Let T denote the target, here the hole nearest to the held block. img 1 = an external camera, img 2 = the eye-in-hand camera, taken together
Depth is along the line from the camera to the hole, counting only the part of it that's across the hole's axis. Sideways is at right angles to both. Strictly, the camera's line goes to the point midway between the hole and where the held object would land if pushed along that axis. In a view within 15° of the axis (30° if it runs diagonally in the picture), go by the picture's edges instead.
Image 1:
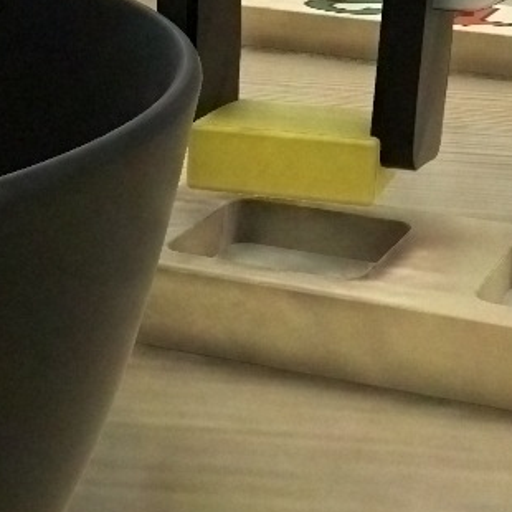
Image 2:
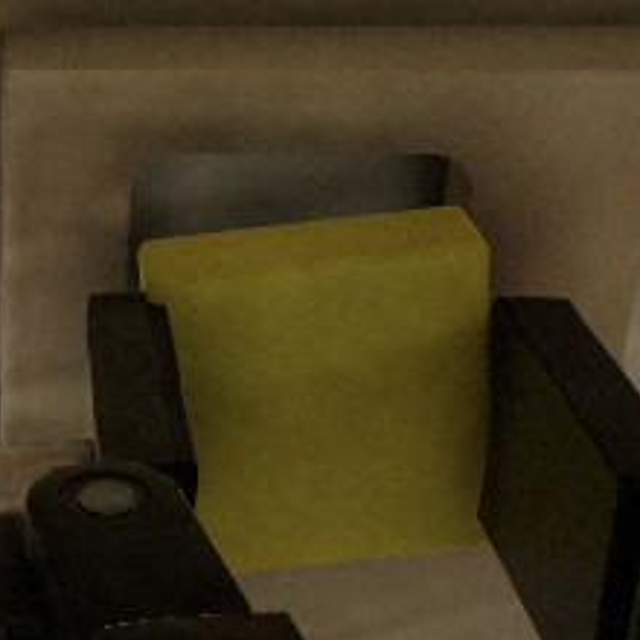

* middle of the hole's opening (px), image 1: [293, 235]
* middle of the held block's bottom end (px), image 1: [296, 182]
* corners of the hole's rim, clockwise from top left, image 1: [158, 248], [238, 195], [417, 223], [357, 281]
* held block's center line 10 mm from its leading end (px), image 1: [300, 122]
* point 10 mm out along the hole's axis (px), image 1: [296, 178]
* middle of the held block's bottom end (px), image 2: [307, 369]
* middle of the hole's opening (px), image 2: [290, 321]
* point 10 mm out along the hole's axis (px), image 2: [307, 369]
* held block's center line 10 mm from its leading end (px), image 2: [325, 415]
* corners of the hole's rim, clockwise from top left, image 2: [132, 154], [478, 154], [433, 473], [116, 475]
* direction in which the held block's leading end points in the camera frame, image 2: [-0.02, -0.39, 0.92]
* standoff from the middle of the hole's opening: 9.4 mm
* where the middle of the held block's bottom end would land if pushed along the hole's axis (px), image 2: [290, 324]
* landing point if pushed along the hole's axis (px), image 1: [293, 236]

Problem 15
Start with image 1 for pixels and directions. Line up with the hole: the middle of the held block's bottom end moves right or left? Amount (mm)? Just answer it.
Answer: 0.0 mm

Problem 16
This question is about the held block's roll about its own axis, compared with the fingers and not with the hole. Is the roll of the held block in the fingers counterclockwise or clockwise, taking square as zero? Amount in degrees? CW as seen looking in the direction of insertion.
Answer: 7.1° counterclockwise

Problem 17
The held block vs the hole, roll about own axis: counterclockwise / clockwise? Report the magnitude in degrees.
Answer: 7.5° counterclockwise

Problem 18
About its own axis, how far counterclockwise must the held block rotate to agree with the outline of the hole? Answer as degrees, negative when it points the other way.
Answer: -7.5

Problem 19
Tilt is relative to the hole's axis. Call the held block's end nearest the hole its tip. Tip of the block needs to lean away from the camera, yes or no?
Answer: Yes

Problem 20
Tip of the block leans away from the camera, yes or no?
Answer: No

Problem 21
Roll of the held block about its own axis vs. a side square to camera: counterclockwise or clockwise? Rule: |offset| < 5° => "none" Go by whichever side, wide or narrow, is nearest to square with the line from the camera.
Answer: clockwise
